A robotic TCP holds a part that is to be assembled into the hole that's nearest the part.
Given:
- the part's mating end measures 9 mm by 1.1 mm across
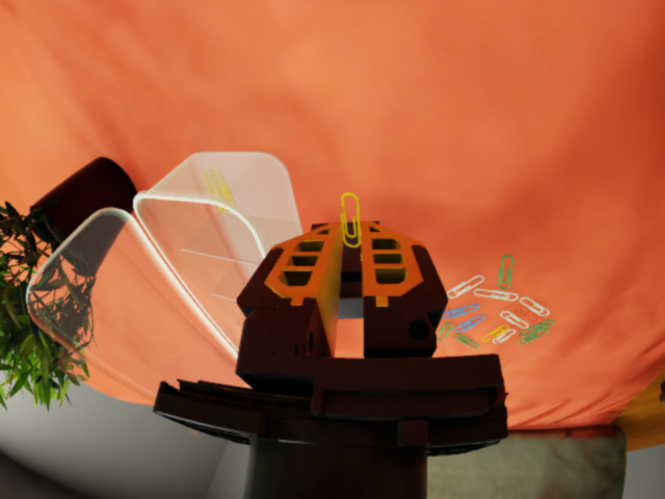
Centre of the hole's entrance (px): (350, 276)
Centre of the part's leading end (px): (352, 247)
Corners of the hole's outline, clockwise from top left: (337, 272), (364, 271), (364, 281), (336, 282)
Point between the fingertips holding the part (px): (352, 232)
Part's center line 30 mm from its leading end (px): (348, 201)
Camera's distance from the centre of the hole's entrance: 15.8 cm
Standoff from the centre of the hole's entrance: 11.9 mm
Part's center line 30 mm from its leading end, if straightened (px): (347, 200)
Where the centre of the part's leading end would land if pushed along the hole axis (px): (353, 262)
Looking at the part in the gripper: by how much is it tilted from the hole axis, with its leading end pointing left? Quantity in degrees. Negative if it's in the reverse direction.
0
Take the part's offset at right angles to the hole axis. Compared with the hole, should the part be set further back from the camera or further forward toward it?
Further forward
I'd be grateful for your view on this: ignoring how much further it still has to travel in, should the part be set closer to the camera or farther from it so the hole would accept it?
closer
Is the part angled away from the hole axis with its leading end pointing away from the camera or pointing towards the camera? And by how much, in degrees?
Away, 1°
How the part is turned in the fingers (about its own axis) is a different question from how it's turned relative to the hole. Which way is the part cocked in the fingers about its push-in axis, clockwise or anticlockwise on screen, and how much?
clockwise, 13°
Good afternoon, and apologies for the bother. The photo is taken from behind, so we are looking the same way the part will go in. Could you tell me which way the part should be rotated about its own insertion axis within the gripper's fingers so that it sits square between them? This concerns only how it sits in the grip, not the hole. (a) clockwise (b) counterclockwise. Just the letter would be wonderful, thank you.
b
